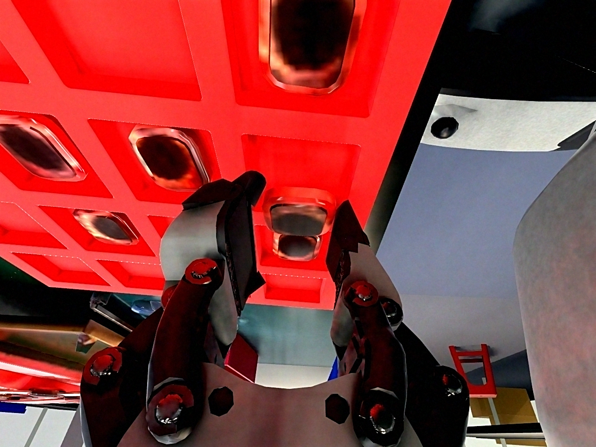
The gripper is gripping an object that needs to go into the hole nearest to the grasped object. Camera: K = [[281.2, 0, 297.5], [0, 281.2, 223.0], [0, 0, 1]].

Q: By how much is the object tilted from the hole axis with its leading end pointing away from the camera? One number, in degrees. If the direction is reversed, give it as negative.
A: -12
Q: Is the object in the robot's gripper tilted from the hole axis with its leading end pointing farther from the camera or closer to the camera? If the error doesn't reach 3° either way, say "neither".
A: closer
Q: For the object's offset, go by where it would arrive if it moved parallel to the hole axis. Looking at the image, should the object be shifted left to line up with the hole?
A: Yes
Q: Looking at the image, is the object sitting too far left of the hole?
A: No
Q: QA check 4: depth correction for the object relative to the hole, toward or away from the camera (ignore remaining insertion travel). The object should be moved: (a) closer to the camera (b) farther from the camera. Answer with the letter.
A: a
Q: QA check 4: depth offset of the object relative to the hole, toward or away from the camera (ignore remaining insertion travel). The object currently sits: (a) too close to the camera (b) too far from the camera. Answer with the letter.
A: b
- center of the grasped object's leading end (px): [299, 205]
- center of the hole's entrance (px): [299, 183]
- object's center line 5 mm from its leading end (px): [298, 214]
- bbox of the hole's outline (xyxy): [240, 133, 365, 219]
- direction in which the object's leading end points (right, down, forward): [0.06, -0.91, 0.41]
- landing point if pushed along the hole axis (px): [300, 187]
